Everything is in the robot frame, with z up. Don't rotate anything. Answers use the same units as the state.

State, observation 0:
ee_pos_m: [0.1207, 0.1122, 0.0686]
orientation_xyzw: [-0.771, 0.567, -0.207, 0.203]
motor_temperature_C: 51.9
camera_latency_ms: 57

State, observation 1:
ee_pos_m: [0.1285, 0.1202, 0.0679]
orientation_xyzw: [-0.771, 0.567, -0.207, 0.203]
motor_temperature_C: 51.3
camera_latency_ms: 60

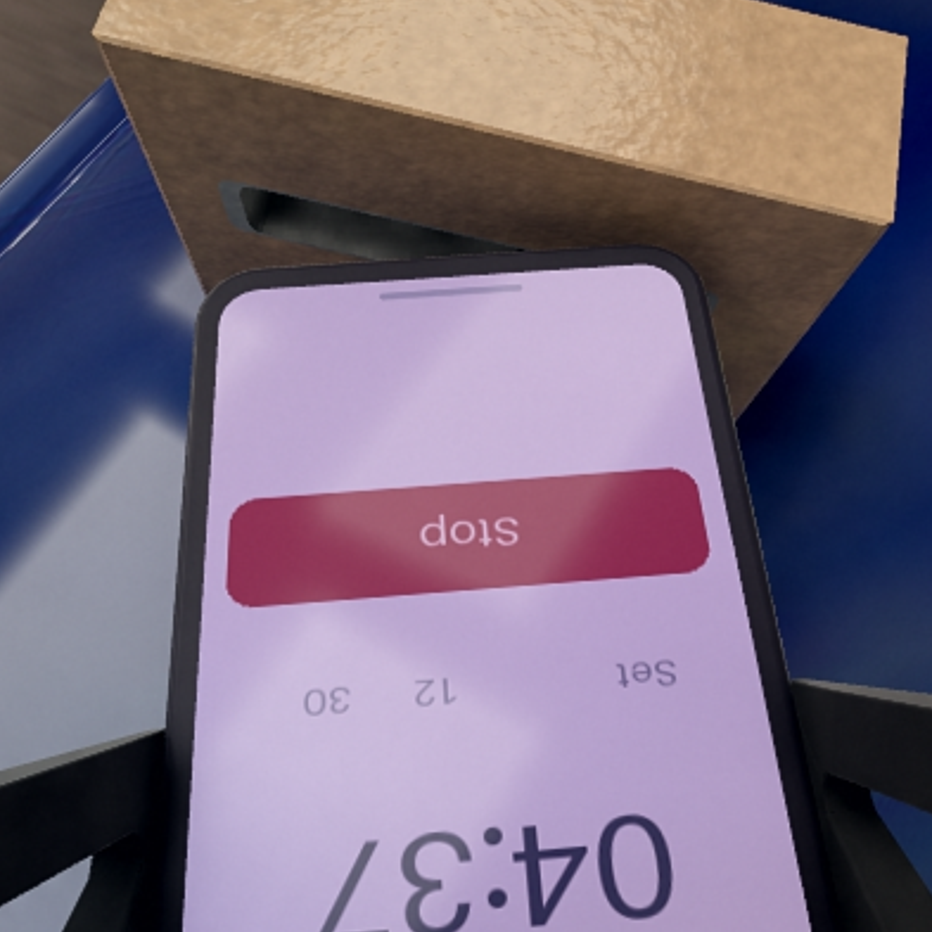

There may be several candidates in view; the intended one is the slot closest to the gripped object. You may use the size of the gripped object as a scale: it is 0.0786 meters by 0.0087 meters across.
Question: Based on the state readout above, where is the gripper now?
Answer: [0.1285, 0.1202, 0.0679]
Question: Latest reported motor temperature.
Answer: 51.3 C
